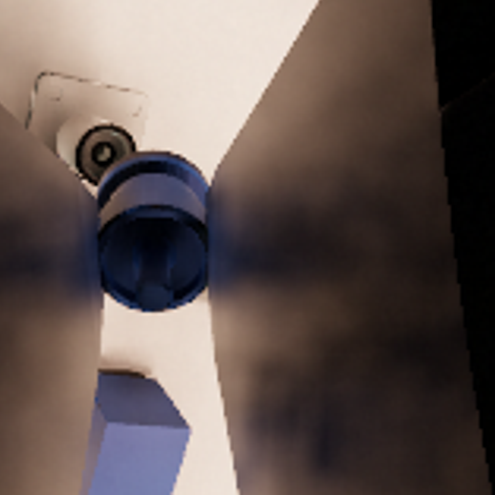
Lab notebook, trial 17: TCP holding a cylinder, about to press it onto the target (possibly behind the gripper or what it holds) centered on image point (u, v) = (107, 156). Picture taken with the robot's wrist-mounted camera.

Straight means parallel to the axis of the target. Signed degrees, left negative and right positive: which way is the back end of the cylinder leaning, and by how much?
-16°

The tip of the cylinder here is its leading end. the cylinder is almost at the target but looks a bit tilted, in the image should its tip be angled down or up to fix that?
its tip should be angled down.

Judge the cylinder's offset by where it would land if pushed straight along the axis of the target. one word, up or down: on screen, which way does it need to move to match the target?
up

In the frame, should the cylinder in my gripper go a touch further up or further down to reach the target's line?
up

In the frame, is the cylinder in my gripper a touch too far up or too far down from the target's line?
down

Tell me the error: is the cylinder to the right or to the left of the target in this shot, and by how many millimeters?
To the right, 5 millimeters

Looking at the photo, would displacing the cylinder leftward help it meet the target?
Yes

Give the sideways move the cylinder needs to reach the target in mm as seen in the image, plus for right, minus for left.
-5 mm
